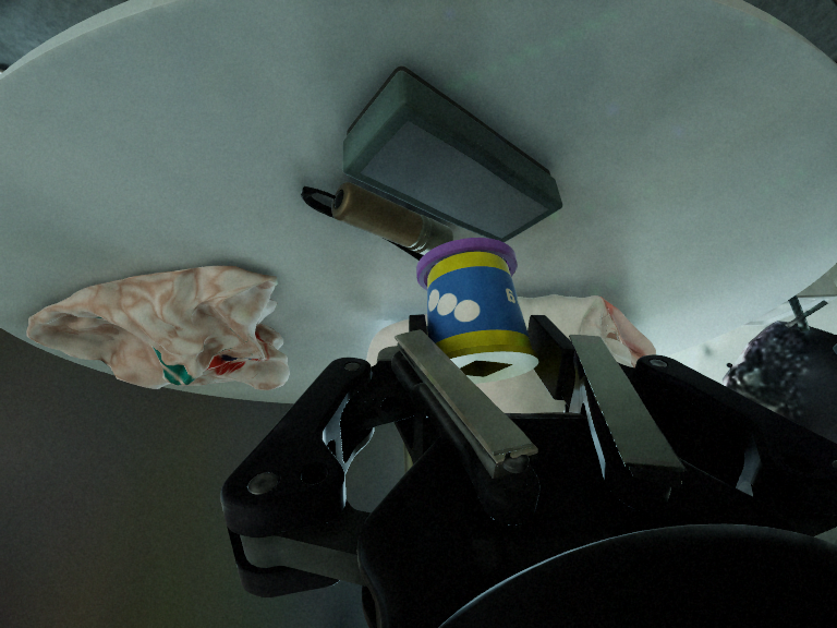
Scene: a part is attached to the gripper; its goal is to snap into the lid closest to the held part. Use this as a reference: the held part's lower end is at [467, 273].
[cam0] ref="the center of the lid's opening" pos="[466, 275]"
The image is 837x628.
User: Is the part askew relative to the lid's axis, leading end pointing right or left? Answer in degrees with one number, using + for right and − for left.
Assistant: -1
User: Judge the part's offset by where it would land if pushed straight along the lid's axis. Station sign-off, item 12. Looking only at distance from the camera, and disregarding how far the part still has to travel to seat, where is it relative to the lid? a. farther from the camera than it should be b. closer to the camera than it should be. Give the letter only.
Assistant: b
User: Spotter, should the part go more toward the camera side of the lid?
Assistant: No
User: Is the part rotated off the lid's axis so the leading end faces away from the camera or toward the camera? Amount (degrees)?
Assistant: 2° away
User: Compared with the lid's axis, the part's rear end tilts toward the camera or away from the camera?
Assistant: toward
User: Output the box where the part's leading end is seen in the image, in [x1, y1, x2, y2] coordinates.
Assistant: [427, 250, 507, 292]
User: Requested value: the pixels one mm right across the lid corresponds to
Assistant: 2.0
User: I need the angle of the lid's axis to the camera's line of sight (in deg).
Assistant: 62
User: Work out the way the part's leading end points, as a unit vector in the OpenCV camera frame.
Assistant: [-0.06, -0.91, 0.42]
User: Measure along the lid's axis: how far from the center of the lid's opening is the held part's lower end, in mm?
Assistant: 5.7 mm
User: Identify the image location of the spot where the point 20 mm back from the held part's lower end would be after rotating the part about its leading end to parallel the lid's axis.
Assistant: [472, 312]
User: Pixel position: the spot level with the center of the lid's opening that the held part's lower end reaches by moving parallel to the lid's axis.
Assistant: [465, 262]
